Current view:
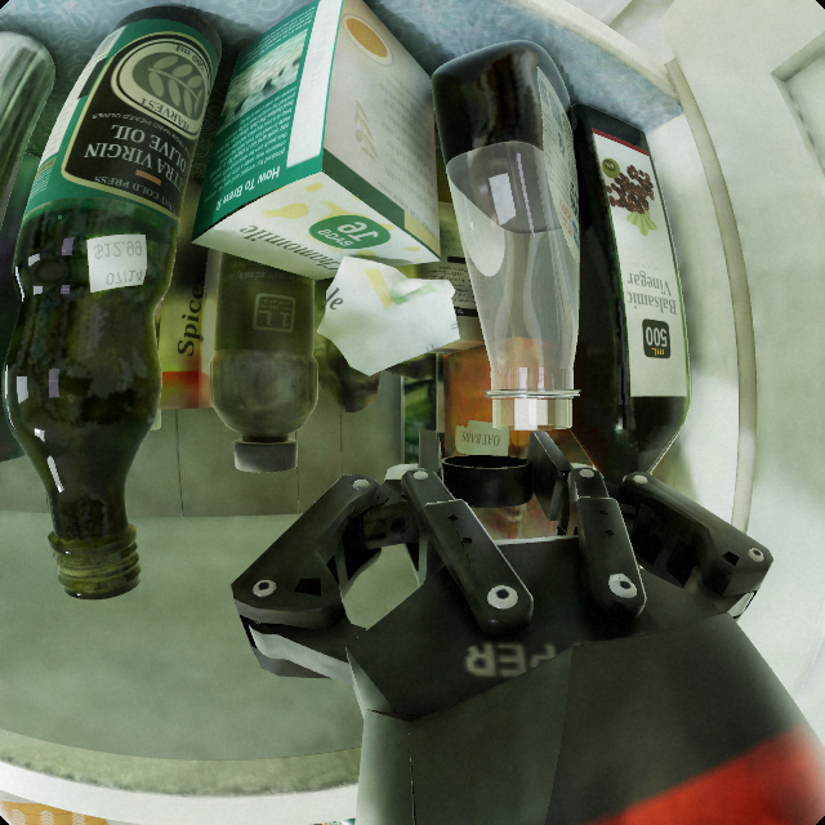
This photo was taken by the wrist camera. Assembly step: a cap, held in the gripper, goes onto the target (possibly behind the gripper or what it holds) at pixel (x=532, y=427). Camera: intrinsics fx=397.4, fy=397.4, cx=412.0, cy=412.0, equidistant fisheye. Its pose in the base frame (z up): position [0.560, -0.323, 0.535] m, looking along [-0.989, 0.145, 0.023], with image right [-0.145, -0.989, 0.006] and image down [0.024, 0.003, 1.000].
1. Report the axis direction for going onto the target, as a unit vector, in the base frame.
[0.00, 0.00, -1.00]
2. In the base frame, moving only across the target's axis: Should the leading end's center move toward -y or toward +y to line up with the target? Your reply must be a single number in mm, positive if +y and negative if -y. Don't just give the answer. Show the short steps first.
Move to the right ≈ 19.0 mm, along [0.10, -1.00, 0.00]
Move away from the viewer ≈ 5.1 mm, along [-1.00, -0.10, 0.00]
y: 19.0 × -1.0 + 5.1 × -0.1 = -19.5 mm
Final answer: -19.5
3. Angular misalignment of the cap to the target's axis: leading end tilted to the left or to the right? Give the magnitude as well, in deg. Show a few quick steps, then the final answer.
Leading end at (486, 460)
10 mm back along its center line: (485, 484)
If it were straight, that would be at (485, 484)
The difference has a component of 0.1 px to the left
At about 2.42 px/mm, that's 0.1 / 2.42 = 0.0 mm
Its rear end leans asin(0.0 / 10) = 0° that way
Final answer: 0°
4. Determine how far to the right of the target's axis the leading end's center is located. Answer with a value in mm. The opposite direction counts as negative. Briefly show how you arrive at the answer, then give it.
Leading end at (486, 460), target at (532, 427)
Gap along the axis ≈ 13.2 mm
Pushed straight on, it lands at (486, 428)
Its miss has a component of 45.9 px to the left
Scale that way ≈ 2.42 px/mm
Offset = 45.9 / 2.42 = 19.0 mm
Final answer: -19.0
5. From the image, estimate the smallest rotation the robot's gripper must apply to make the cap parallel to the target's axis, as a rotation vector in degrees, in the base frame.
[0, 1, 0]
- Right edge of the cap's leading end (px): (533, 460)
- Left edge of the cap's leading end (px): (440, 459)
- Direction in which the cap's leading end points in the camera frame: [-0.01, -1.00, -0.03]
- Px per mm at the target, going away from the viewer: 0.2
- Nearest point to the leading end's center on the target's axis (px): (531, 459)
